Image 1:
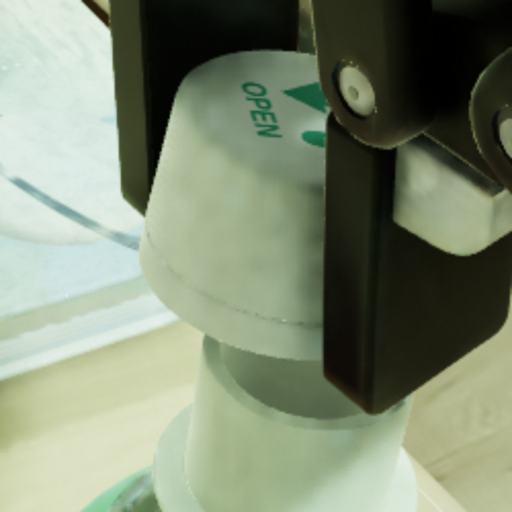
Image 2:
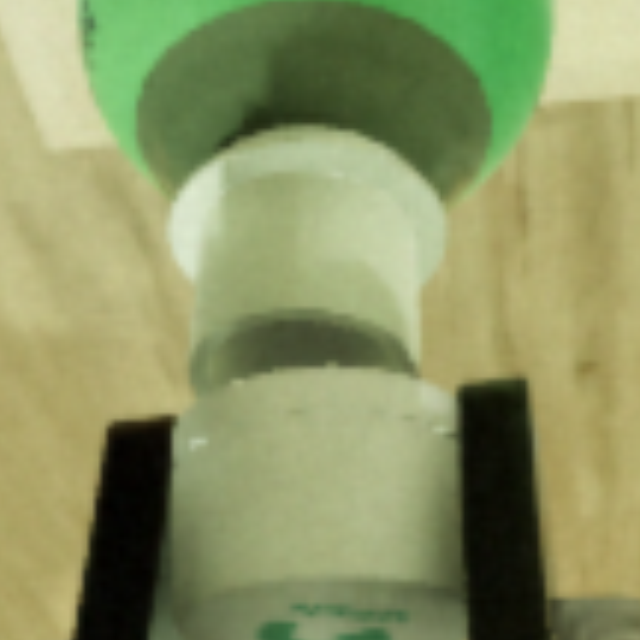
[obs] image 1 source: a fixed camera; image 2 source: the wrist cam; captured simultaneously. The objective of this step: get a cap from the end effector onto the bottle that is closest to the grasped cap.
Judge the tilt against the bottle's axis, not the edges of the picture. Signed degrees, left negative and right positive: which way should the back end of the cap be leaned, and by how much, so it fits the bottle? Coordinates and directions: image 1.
-3°
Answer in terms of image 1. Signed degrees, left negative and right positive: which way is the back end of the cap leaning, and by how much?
+3°
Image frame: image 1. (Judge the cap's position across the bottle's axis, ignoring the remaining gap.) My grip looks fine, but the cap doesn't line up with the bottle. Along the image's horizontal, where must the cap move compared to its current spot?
To the right of it.
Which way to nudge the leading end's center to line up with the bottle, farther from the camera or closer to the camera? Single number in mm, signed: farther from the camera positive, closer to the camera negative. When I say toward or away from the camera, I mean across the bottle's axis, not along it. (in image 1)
1
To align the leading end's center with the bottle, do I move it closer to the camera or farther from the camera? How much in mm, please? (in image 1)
1 mm farther
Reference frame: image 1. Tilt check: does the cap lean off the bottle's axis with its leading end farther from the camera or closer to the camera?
closer
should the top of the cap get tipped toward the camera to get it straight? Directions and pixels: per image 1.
yes
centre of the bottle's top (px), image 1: (311, 352)
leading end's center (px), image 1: (275, 274)
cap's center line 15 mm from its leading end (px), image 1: (303, 160)
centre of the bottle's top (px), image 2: (303, 380)
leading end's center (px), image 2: (323, 440)
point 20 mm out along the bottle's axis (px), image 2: (298, 541)
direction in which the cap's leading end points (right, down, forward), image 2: [-0.02, -0.80, 0.60]
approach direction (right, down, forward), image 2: [0.03, -0.74, 0.67]
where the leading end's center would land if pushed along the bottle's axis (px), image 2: (325, 351)
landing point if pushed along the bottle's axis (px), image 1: (261, 349)
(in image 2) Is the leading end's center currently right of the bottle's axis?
yes
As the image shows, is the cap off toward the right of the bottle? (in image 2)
Yes
